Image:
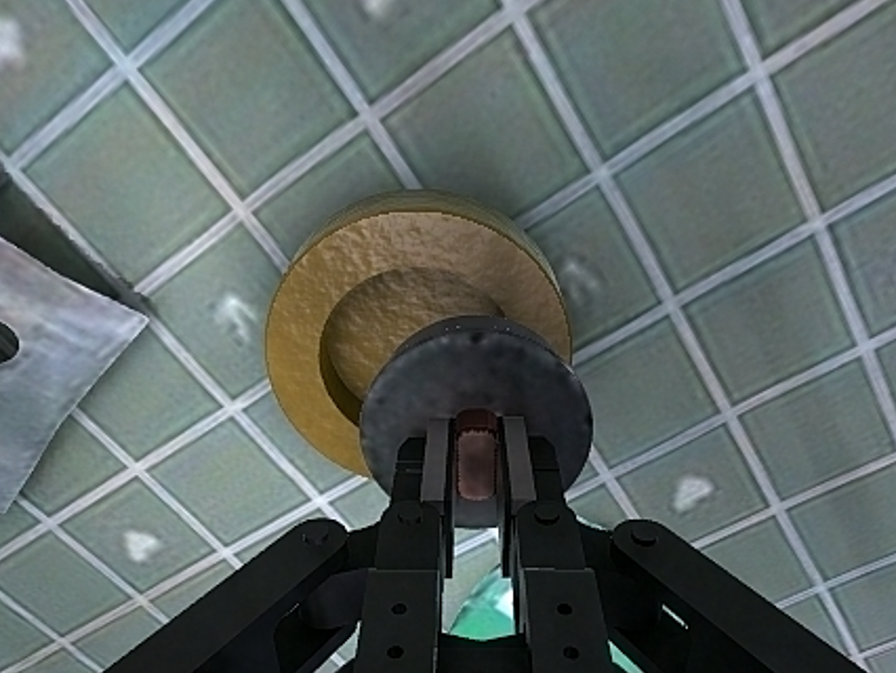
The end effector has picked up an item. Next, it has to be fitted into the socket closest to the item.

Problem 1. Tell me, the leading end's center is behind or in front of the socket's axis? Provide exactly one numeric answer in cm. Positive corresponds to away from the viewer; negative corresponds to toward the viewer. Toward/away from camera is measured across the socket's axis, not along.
-0.1

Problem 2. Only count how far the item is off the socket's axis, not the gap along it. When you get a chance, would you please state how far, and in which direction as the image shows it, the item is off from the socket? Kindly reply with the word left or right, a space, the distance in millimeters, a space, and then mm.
right 17 mm

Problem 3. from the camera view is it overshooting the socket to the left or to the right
to the right

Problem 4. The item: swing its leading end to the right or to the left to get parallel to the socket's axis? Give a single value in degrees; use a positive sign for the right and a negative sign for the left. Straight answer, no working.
0

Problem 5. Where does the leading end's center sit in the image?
(474,406)

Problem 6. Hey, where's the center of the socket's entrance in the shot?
(418,363)

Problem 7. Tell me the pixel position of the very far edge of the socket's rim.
(418,447)

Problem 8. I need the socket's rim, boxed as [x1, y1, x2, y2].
[318, 267, 518, 446]

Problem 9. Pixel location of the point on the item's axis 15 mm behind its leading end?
(475,434)

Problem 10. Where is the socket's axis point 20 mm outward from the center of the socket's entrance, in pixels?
(415,394)

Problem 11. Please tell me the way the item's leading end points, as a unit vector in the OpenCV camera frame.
[0.02, -0.54, 0.84]

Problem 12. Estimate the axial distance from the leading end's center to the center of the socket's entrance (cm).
2.7

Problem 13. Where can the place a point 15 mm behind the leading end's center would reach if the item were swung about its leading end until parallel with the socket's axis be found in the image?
(475,434)

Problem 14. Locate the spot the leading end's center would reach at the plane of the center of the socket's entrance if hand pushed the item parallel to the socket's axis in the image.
(472,362)
